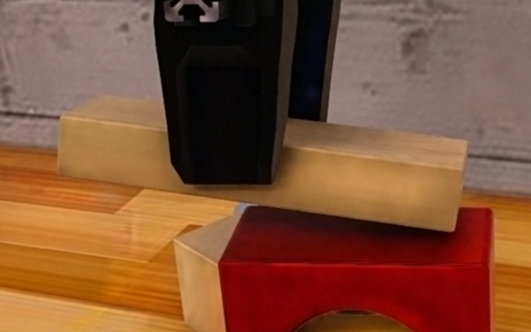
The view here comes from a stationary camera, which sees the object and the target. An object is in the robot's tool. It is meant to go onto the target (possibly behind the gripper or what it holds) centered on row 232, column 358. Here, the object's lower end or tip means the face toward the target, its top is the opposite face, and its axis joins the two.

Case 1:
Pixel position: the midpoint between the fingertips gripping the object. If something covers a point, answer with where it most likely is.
(252, 164)

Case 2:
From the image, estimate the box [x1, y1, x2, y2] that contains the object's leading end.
[55, 150, 460, 233]

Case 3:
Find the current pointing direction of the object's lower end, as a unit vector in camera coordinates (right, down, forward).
[-0.08, 0.95, 0.30]

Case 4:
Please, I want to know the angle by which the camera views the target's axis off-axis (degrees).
63.2°

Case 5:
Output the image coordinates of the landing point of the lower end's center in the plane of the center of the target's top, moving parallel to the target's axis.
(266, 232)

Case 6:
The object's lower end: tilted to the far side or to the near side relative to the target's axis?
near side

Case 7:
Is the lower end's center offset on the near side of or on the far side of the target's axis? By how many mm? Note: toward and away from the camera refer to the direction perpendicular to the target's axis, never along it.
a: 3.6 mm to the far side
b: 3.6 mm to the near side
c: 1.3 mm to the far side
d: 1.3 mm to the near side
a

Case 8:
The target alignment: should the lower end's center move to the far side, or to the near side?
near side

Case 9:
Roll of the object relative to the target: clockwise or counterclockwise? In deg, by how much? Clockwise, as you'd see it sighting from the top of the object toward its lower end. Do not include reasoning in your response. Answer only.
counterclockwise, 0.1°

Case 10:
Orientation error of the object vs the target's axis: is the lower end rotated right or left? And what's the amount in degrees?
left, 10.0°

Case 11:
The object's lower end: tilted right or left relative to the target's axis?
left

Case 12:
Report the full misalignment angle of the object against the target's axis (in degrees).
13.7°
